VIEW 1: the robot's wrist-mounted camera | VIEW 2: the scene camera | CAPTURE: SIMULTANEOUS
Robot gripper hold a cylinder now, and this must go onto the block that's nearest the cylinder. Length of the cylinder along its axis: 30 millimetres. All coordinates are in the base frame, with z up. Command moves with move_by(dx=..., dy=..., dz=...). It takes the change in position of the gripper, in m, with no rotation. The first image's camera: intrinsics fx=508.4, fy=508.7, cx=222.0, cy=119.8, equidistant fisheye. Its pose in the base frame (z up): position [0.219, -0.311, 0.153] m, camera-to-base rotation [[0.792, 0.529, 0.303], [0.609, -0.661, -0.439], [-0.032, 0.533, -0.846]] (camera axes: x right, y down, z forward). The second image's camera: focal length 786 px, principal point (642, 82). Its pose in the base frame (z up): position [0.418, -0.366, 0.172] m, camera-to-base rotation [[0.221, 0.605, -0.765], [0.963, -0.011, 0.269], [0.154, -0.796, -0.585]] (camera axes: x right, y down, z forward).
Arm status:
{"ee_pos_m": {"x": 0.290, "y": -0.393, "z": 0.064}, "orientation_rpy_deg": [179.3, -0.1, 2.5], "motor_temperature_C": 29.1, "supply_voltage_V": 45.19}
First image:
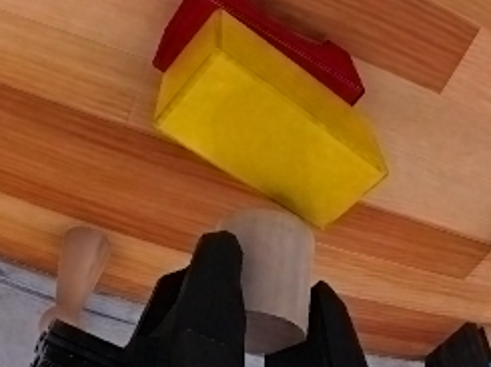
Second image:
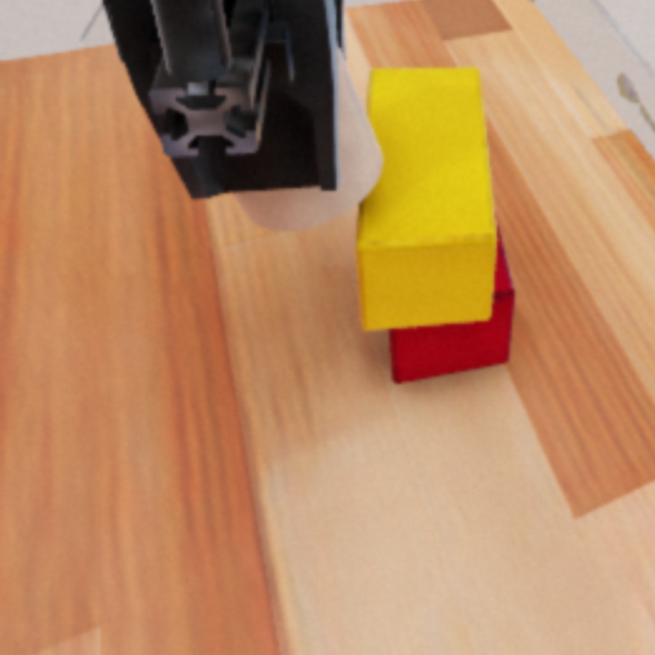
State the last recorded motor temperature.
29.1 C

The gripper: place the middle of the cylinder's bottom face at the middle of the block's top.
move_by(dx=-0.015, dy=0.023, dz=-0.004)
